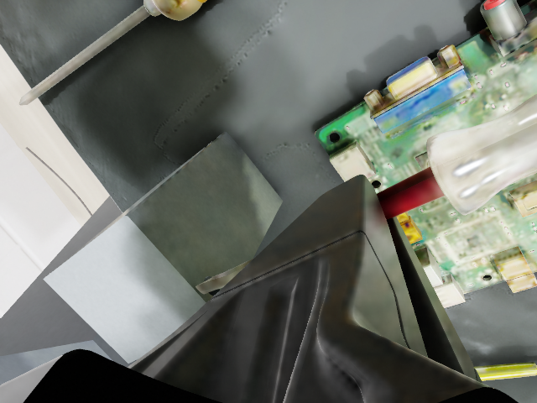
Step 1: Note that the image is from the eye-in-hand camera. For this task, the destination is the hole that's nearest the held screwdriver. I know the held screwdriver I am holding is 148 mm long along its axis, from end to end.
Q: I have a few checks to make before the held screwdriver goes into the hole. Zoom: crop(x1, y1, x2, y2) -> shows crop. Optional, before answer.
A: crop(160, 220, 270, 330)
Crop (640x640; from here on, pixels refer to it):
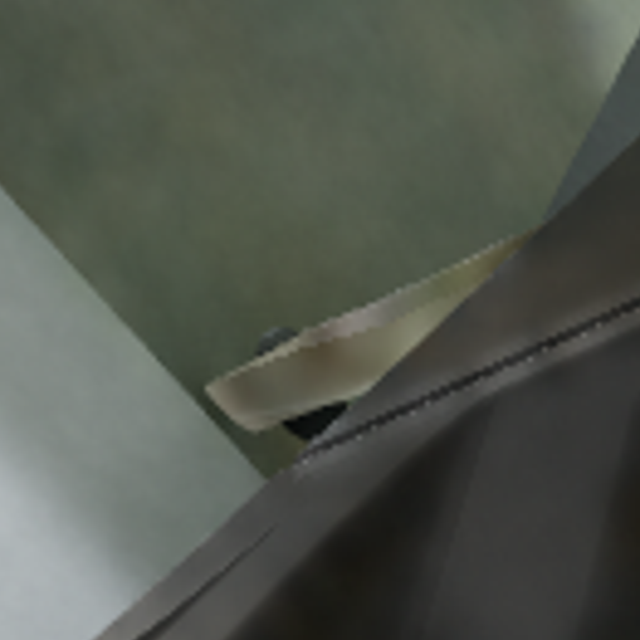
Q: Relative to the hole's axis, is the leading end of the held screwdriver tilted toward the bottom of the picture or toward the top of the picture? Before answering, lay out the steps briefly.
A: Leading end at [229, 409]
10 mm back along its center line: [383, 341]
If it were straight, that would be at [382, 326]
The difference has a component of 13.2 px toward the bottom of the picture
At about 23.27 px/mm, that's 13.2 / 23.27 = 0.6 mm
Its back end leans asin(0.6 / 10) = 3° that way, so its leading end points toward the top of the picture
Answer: up
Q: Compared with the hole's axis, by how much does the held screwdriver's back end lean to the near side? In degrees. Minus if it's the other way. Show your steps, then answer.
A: If it were straight, the held screwdriver would be seen about 47° from end-on
It's seen about 45° from end-on
Its back end leans 47 - 45 = 2° to the near side, so its leading end points to the far side
Answer: 2
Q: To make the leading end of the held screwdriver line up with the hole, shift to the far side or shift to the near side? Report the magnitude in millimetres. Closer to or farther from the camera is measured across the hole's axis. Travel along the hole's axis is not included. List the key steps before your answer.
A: Leading end at [229, 409], hole at [301, 385]
Gap along the axis ≈ 0.6 mm
Pushed straight in, it lands at [219, 414]
Its miss has a component of 86.1 px to the near side
Scale that way ≈ 14.8 px/mm
Offset = 86.1 / 14.8 = 5.8 mm
Answer: 5.8 mm to the far side
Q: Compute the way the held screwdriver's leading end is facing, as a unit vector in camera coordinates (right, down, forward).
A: [-0.75, 0.41, 0.52]
